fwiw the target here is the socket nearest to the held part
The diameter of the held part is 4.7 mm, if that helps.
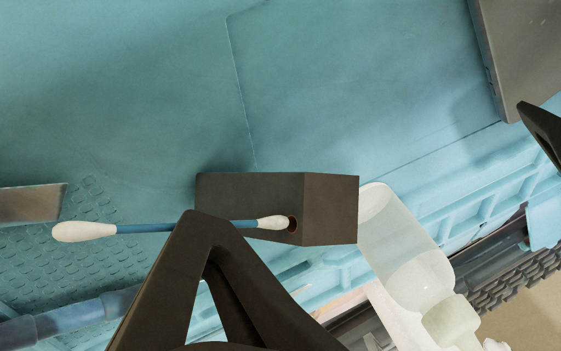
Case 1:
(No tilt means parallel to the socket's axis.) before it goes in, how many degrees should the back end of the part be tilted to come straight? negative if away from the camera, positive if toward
-7°
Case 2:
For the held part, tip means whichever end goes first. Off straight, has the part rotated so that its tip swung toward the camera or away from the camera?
Away from the camera
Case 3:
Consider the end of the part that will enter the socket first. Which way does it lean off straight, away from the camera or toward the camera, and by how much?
Away from the camera, 7°
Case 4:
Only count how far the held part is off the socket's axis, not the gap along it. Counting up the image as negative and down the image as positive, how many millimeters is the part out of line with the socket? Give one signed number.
-0.7 mm
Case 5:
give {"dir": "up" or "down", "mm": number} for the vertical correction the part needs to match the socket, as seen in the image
{"dir": "down", "mm": 0.7}
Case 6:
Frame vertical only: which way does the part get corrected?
Toward the bottom
